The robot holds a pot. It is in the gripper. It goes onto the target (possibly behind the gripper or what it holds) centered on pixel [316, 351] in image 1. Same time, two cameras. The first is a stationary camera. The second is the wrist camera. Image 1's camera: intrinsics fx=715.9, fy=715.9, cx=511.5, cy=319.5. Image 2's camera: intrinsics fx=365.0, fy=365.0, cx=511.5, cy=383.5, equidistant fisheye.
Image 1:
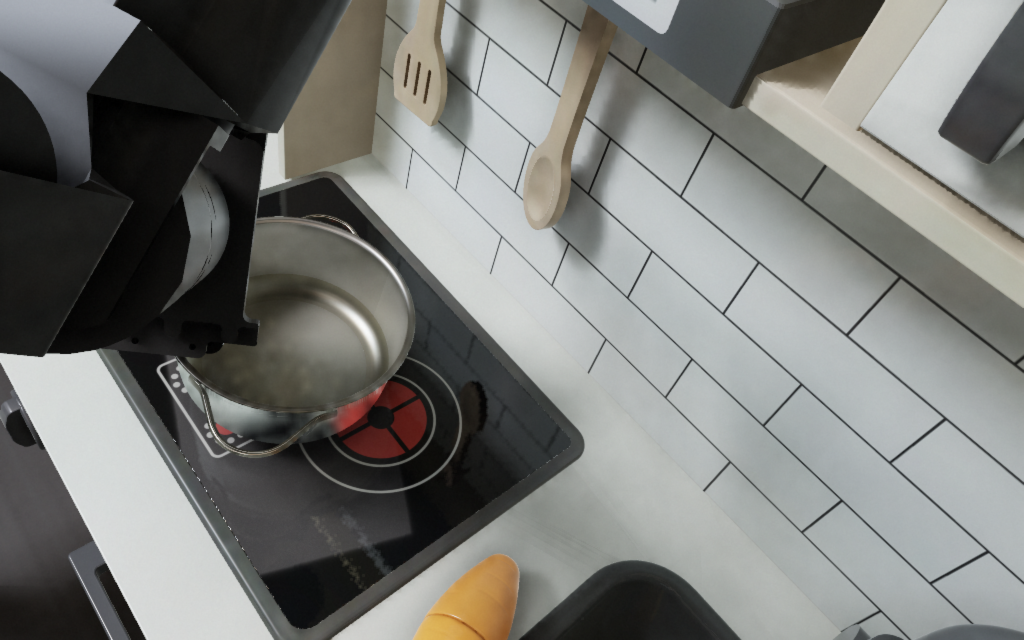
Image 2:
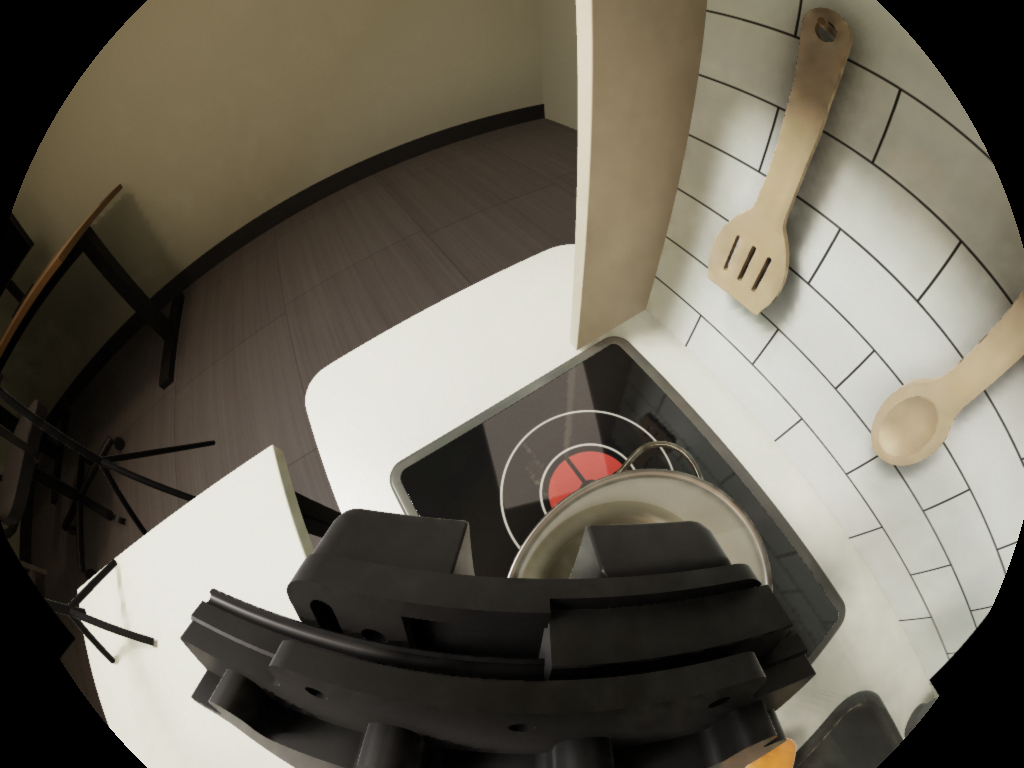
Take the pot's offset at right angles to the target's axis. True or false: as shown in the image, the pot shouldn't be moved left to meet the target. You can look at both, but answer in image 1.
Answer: True
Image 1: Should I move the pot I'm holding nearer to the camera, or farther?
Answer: I should move it farther.
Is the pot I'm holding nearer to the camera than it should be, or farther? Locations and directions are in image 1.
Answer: It's nearer than it should be.
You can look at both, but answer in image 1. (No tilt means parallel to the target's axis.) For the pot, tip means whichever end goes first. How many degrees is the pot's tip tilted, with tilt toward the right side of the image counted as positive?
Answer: -5°
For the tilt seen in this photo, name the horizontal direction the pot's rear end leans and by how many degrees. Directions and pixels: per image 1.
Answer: Right, 5°
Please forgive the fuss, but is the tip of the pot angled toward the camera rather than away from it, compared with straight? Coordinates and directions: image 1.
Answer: No
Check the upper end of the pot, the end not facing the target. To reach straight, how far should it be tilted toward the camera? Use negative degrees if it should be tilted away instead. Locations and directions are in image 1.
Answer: -3°
